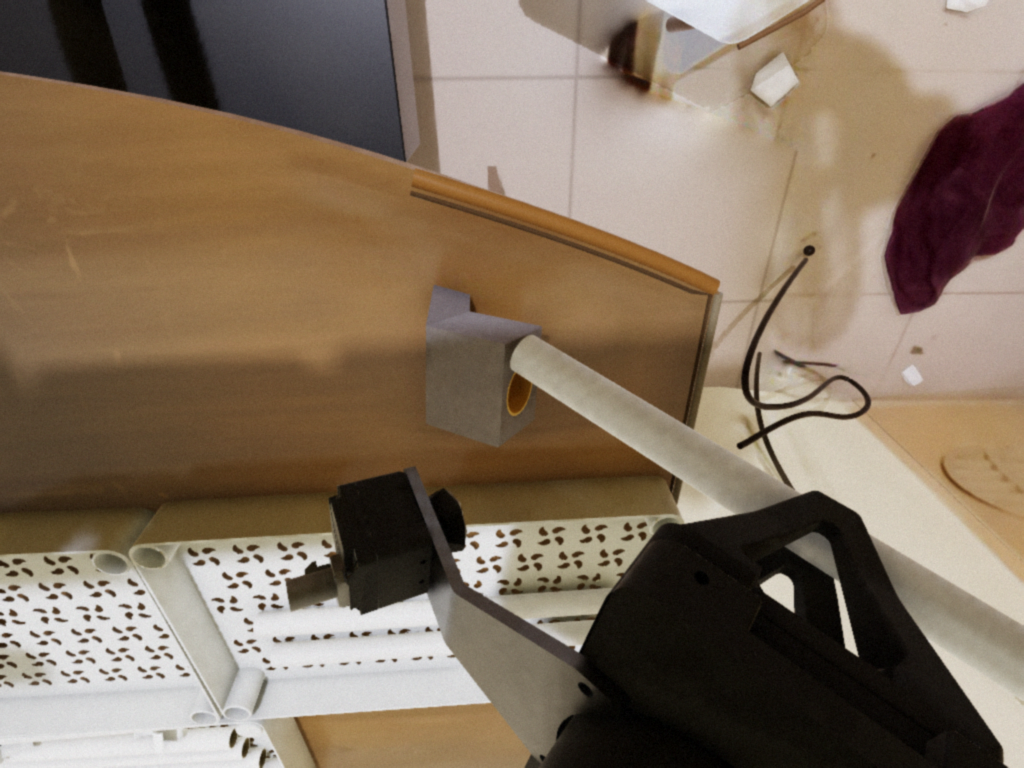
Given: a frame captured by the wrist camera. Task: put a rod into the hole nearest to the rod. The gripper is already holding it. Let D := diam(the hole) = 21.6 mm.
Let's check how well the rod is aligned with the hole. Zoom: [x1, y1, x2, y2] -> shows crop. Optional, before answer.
[460, 190, 710, 440]
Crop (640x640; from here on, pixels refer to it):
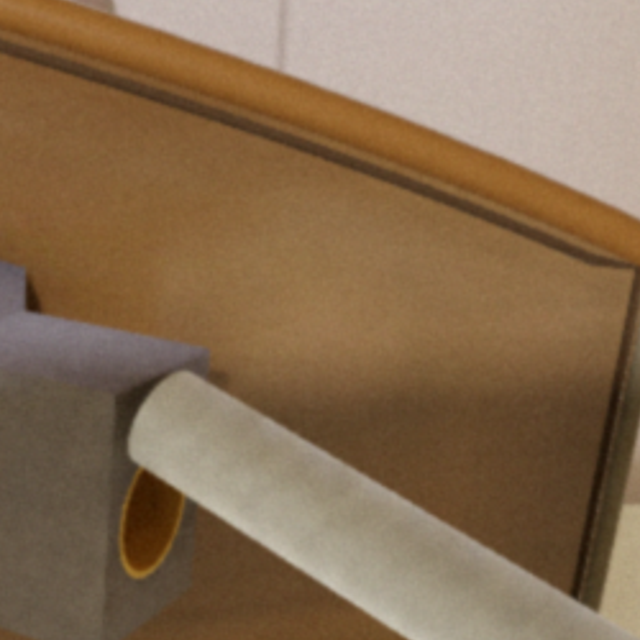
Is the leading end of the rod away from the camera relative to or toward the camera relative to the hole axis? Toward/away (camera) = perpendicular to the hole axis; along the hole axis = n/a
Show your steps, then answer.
Leading end at [163, 417], hole at [154, 511]
Gap along the axis ≈ 3.8 mm
Pushed straight in, it lands at [143, 413]
Its miss has a component of 34.5 px toward the camera
Scale that way ≈ 2.55 px/mm
Offset = 34.5 / 2.55 = 13.5 mm
=> toward
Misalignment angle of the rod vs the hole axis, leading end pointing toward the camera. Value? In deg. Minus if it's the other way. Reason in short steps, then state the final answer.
If it were straight, the rod would be seen about 65° from end-on
It's seen about 63° from end-on
Its back end leans 65 - 63 = 2° toward the camera, so its leading end points away from the camera
=> -2
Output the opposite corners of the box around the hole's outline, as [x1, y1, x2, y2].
[122, 450, 183, 572]
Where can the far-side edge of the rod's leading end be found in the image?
[186, 425]
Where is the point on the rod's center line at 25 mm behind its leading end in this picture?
[285, 493]
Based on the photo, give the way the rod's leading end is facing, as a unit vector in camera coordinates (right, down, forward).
[-0.74, -0.49, 0.45]
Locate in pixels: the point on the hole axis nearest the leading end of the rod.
[173, 516]
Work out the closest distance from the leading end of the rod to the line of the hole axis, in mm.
20.7
